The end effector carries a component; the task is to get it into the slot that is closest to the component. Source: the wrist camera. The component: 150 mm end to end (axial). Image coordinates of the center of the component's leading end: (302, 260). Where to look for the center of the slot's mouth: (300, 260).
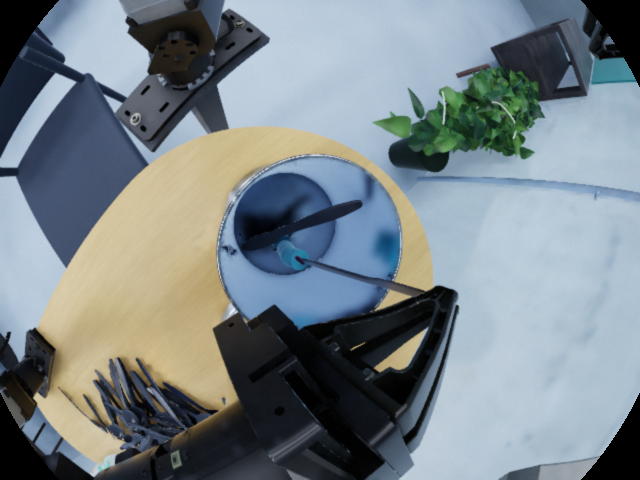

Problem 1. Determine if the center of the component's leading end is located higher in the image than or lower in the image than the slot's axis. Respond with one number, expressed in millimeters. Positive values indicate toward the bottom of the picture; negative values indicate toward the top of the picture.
-1
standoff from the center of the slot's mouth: 1 mm
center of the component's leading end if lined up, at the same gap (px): (300, 260)
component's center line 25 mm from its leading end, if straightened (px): (316, 264)
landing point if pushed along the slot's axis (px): (302, 260)
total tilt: 1°
